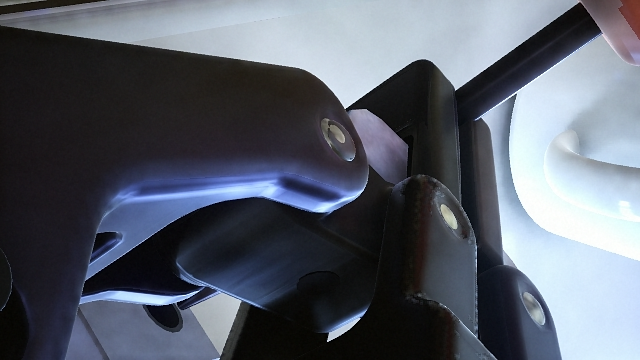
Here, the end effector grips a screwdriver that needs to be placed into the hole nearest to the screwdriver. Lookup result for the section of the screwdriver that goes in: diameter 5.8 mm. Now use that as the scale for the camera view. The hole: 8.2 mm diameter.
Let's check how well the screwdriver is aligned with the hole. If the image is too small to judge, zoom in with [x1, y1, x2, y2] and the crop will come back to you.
[120, 250, 230, 360]
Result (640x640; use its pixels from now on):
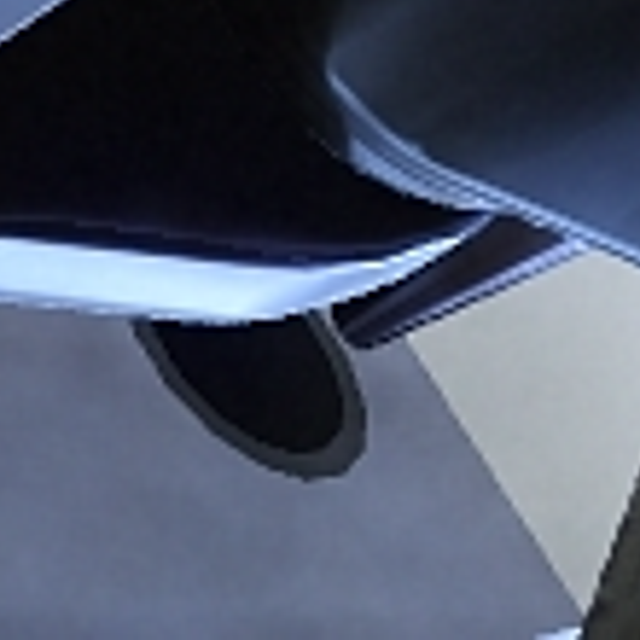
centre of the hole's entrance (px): (245, 347)
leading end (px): (353, 324)
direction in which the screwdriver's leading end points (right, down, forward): [-0.76, 0.55, 0.35]
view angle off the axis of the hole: 60.7°
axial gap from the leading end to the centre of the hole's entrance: 1.5 mm
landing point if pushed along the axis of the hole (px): (321, 352)

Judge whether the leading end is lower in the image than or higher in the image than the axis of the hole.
lower

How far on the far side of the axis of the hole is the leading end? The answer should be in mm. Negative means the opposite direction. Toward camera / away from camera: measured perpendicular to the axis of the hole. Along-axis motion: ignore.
3.4

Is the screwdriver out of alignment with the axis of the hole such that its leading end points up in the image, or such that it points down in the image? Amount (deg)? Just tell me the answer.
5.8° up

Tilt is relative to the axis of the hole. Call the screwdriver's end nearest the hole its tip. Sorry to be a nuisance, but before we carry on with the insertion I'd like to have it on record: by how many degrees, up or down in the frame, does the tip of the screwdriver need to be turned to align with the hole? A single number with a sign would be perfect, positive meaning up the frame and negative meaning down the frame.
-5.8°

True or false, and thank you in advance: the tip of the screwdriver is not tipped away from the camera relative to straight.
False
